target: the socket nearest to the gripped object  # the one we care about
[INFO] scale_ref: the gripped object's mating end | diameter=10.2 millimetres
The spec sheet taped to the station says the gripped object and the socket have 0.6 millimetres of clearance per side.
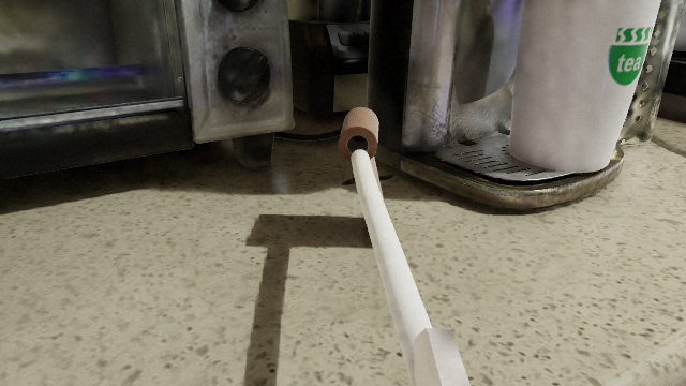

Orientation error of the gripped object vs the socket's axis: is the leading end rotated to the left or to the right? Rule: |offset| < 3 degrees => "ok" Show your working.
Leading end at (359, 157)
50 mm back along its center line: (365, 191)
If it were straight, that would be at (354, 193)
The difference has a component of 10.7 px to the right
At about 2.14 px/mm, that's 10.7 / 2.14 = 5.0 mm
Its back end leans asin(5.0 / 50) = 6° that way, so its leading end points to the left
Final answer: left
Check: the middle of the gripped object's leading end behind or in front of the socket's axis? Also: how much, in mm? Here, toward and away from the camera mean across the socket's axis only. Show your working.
Leading end at (359, 157), socket at (357, 145)
Gap along the axis ≈ 0.3 mm
Pushed straight in, it lands at (359, 156)
Its miss has a component of 11.1 px away from the viewer
Scale that way ≈ 1.71 px/mm
Offset = 11.1 / 1.71 = 6.5 mm
Final answer: 6.5 mm behind
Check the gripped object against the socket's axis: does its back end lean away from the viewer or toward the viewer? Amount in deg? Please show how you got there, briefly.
Leading end at (359, 157)
50 mm back along its center line: (365, 191)
If it were straight, that would be at (354, 193)
The difference has a component of 4.0 px toward the viewer
At about 1.96 px/mm, that's 4.0 / 1.96 = 2.0 mm
Its back end leans asin(2.0 / 50) = 2° that way, so its leading end points away from the viewer
Final answer: 2 degrees toward
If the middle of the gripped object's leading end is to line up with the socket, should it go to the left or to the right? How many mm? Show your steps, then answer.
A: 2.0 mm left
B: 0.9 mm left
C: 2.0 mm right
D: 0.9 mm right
Leading end at (359, 157), socket at (357, 145)
Gap along the axis ≈ 0.3 mm
Pushed straight in, it lands at (359, 156)
Its miss has a component of 3.7 px to the right
Scale that way ≈ 1.81 px/mm
Offset = 3.7 / 1.81 = 2.0 mm
Final answer: A
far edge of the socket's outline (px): (356, 155)
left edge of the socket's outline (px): (347, 143)
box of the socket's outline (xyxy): [347, 135, 368, 154]
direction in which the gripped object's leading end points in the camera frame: [-0.03, -0.38, 0.92]
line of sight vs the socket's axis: 19 degrees
